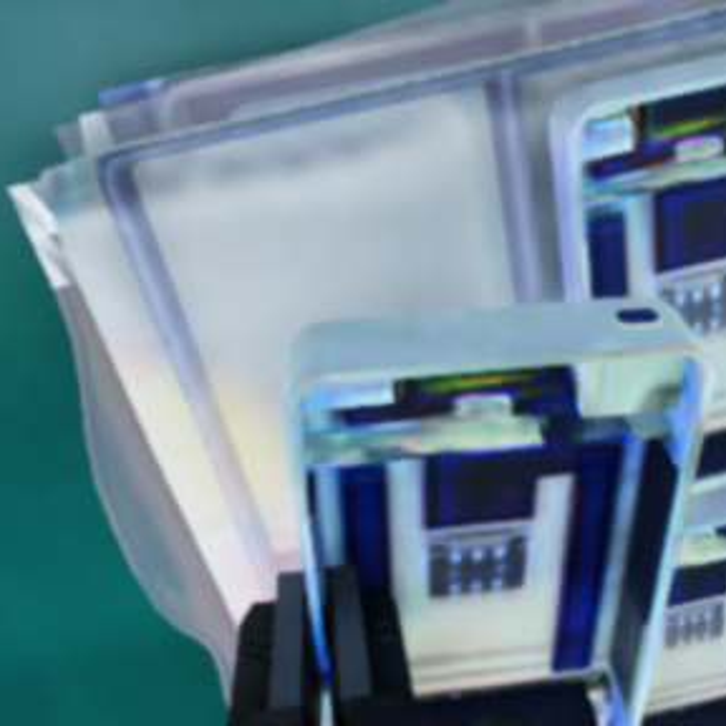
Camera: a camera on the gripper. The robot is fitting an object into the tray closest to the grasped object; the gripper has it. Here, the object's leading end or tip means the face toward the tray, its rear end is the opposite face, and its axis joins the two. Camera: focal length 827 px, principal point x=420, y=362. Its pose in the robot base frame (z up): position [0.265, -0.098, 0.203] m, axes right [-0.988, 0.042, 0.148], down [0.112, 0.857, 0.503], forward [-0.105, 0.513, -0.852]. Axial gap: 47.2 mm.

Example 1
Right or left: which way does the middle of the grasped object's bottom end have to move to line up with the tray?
Left

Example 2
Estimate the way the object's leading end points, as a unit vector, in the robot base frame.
[-0.02, -0.05, -1.00]

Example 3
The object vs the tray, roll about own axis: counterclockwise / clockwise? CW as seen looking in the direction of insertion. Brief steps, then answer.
Across its leading end, its midline runs from x=313, y=548 to x=633, y=514
Matched to the tray, that would run from x=317, y=566 to x=635, y=495
So it's rolled about 9° clockwise
Answer: Clockwise

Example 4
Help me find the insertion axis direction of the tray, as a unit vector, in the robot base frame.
[0.00, 0.00, -1.00]

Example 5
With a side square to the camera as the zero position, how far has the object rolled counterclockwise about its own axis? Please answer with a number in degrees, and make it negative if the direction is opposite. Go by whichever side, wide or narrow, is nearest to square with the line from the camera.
-12

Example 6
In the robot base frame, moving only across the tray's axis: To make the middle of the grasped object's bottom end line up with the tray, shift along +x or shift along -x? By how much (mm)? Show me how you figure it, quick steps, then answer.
Move right ≈ -14.2 mm, along [-0.99, -0.15, 0.00]
Move farther from the camera ≈ -17.1 mm, along [-0.15, 0.99, 0.00]
x: -14.2 × -0.99 + -17.1 × -0.15 = 16.6 mm
Answer: +x, 16.6 mm

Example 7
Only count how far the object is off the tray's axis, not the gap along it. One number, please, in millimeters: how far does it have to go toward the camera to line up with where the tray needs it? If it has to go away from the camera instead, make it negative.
+17.1 mm

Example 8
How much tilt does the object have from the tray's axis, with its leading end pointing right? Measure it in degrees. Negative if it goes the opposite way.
1

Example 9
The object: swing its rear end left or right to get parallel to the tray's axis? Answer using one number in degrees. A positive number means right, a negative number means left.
1

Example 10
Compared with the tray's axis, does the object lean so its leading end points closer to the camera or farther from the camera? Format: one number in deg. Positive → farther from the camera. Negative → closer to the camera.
-2

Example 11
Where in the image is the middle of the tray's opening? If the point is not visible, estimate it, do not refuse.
x=368, y=361

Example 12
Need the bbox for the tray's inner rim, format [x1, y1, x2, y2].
[110, 75, 554, 574]

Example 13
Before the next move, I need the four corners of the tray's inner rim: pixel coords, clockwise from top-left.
x=110, y=161, x=500, y=75, x=554, y=505, x=269, y=574

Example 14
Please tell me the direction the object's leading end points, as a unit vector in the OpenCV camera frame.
[-0.13, -0.54, 0.83]

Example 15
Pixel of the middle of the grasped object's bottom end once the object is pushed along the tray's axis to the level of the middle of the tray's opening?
x=438, y=404
